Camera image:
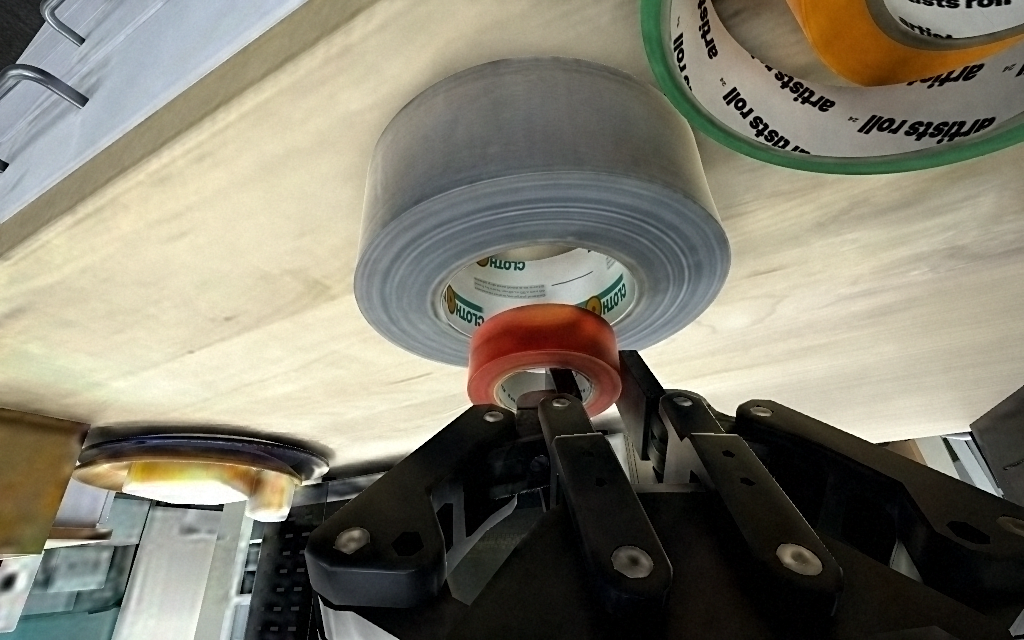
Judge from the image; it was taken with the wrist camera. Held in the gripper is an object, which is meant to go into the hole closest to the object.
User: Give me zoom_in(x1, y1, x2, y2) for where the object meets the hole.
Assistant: zoom_in(380, 110, 780, 510)
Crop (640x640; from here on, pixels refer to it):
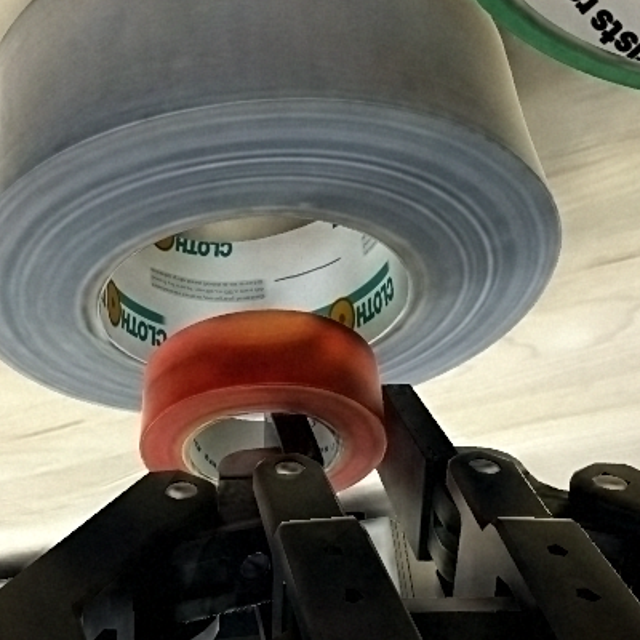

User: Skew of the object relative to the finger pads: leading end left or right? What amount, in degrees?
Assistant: 0°

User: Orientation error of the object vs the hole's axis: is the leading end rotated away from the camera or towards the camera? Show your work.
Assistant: If it were straight, the object would be seen about 66° from end-on
It's seen about 55° from end-on
Its tail end leans 66 - 55 = 11° towards the camera, so its leading end points away from the camera
Answer: Away

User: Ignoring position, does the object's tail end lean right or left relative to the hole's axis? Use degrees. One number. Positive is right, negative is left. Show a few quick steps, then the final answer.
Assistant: Leading end at (260, 382)
10 mm back along its center line: (262, 419)
If it were straight, that would be at (263, 422)
The difference has a component of 0.6 px left
At about 4.45 px/mm, that's 0.6 / 4.45 = 0.1 mm
Its tail end leans asin(0.1 / 10) = 1° that way, so its leading end points right
Answer: -1

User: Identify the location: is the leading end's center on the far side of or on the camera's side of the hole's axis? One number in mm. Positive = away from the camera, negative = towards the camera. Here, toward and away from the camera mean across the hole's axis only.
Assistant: 0.9

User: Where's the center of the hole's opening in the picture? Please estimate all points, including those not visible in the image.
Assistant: (253, 311)

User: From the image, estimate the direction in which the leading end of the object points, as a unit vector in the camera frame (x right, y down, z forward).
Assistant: [-0.01, -0.78, 0.62]

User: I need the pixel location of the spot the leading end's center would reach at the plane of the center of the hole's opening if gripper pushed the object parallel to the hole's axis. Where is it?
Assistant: (254, 313)

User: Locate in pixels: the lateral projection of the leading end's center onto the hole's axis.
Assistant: (259, 381)
